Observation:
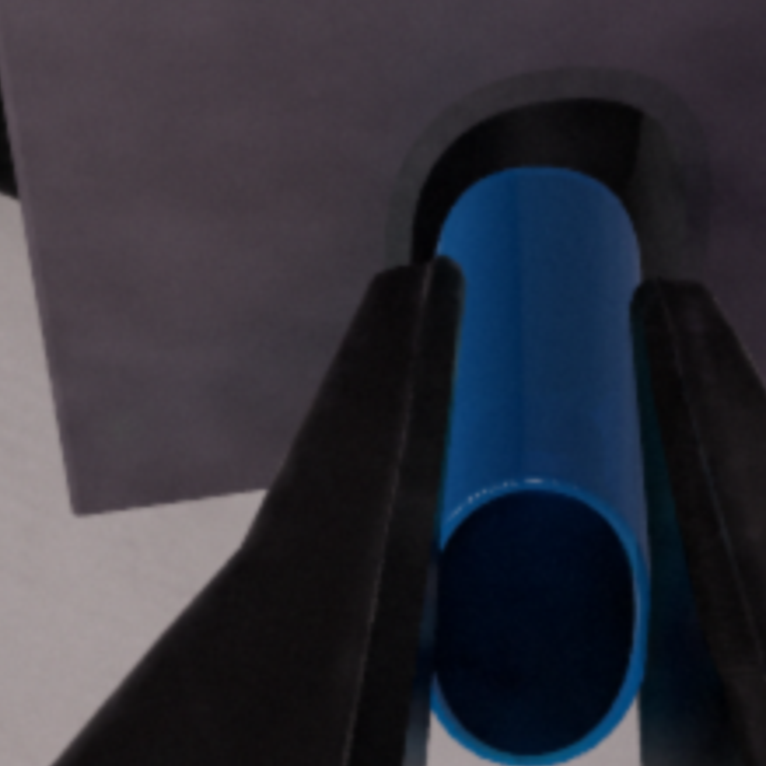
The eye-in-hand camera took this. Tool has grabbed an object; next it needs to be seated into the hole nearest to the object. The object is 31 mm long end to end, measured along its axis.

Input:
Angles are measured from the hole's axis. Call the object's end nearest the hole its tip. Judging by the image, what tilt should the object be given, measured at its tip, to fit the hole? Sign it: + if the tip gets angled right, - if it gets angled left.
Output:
-9°

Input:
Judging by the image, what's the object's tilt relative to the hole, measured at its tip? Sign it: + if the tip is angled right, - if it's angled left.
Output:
9°

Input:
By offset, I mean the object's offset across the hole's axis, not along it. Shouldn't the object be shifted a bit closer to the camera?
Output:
Yes

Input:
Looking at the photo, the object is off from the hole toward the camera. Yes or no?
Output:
No

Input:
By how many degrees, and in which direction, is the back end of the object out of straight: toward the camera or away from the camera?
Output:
9°, toward the camera

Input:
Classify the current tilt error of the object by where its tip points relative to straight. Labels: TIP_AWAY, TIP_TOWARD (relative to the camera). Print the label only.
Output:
TIP_AWAY
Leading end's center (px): (536, 306)
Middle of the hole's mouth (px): (548, 256)
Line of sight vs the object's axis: 41 deg
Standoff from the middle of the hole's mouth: 3 mm
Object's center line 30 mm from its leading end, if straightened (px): (619, 653)
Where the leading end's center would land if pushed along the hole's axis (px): (528, 273)
